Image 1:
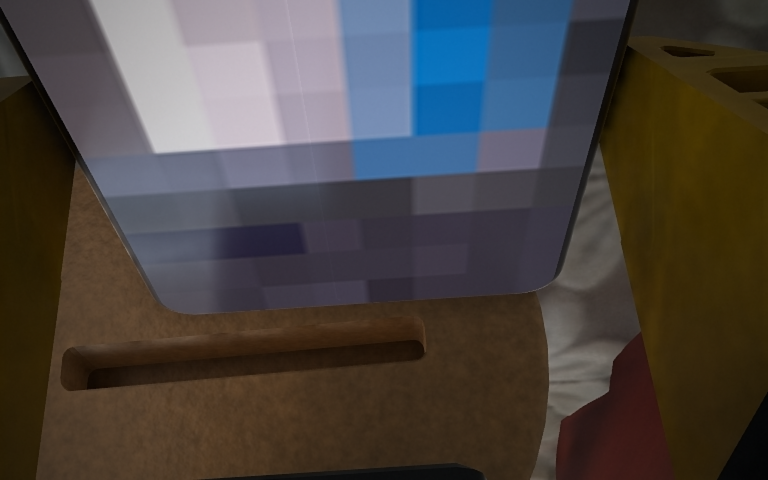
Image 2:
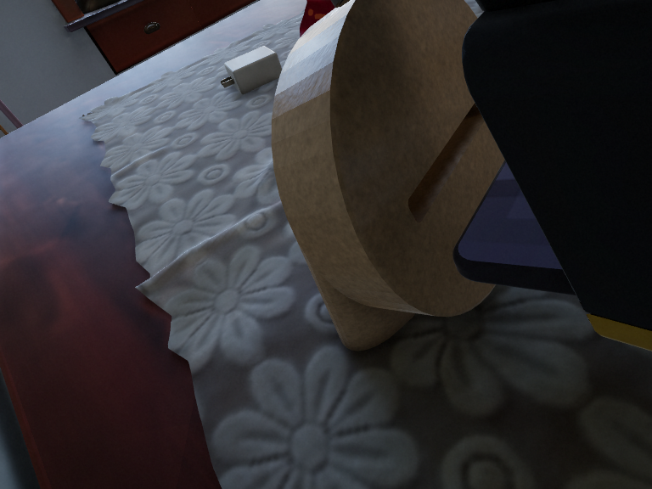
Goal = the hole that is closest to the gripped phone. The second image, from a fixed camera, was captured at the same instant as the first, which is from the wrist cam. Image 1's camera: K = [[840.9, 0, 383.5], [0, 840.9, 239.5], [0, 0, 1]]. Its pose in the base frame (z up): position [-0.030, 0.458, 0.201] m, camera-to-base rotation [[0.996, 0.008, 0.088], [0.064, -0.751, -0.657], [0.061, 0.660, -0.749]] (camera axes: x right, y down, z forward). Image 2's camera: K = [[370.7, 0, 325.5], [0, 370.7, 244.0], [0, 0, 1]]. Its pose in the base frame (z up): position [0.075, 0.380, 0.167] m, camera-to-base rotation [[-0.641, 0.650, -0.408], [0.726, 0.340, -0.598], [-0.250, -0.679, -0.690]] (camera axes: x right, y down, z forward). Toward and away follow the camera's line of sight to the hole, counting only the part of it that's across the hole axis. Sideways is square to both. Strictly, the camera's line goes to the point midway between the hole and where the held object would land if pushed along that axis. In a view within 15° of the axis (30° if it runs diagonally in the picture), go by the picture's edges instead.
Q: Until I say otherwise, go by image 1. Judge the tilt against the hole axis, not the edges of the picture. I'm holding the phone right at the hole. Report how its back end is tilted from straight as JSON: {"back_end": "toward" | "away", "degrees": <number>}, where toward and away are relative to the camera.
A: {"back_end": "away", "degrees": 5.2}
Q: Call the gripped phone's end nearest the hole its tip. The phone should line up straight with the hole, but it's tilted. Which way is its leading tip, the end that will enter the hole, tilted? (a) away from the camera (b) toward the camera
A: b
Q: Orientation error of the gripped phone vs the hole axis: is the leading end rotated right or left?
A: Left
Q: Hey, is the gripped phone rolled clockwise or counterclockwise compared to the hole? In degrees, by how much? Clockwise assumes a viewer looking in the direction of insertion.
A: Clockwise, 1.2°
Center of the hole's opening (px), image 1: [243, 353]
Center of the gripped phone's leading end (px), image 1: [358, 292]
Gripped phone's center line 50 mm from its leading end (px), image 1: [338, 126]
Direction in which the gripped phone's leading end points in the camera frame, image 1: [0.03, 0.54, 0.84]
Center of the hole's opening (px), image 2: [455, 149]
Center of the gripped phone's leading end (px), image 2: [493, 186]
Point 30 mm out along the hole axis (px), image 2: [535, 130]
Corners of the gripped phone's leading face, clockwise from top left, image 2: [524, 121], [527, 136], [452, 270], [446, 253]
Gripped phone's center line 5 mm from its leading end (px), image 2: [509, 185]
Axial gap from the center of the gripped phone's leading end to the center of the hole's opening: 23.5 mm
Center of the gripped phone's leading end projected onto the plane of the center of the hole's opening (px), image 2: [429, 195]
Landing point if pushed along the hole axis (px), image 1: [365, 334]
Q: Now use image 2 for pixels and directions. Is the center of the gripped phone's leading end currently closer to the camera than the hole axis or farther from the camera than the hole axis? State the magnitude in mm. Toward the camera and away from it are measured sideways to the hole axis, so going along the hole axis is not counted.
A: Closer, 22.5 mm
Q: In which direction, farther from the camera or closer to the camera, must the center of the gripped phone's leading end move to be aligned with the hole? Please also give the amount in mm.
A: Farther, 22.5 mm
